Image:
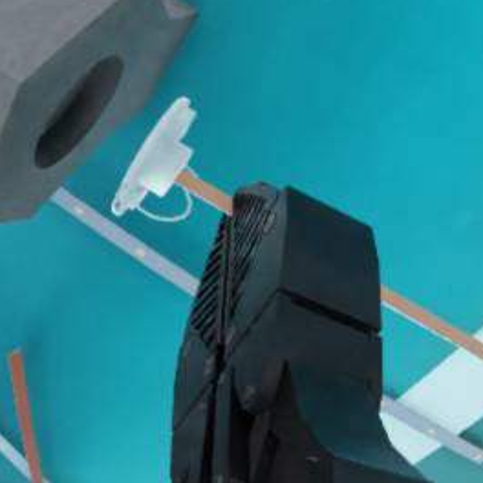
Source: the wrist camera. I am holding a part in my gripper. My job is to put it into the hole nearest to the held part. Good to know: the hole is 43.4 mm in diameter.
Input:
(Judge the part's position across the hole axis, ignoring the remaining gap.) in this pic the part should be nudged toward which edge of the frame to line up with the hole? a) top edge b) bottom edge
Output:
b

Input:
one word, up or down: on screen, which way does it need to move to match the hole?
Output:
down

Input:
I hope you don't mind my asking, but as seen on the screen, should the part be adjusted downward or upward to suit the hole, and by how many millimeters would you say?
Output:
Downward, 2.5 mm

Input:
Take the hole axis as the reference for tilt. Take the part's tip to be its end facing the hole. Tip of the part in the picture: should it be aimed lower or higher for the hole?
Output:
higher

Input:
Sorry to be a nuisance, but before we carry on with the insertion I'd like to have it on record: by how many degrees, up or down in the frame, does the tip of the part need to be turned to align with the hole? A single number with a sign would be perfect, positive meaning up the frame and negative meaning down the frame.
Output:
+5°

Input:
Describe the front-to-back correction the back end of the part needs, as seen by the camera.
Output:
Leaning toward the camera

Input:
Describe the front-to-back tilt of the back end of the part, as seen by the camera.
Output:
Leaning away from the camera
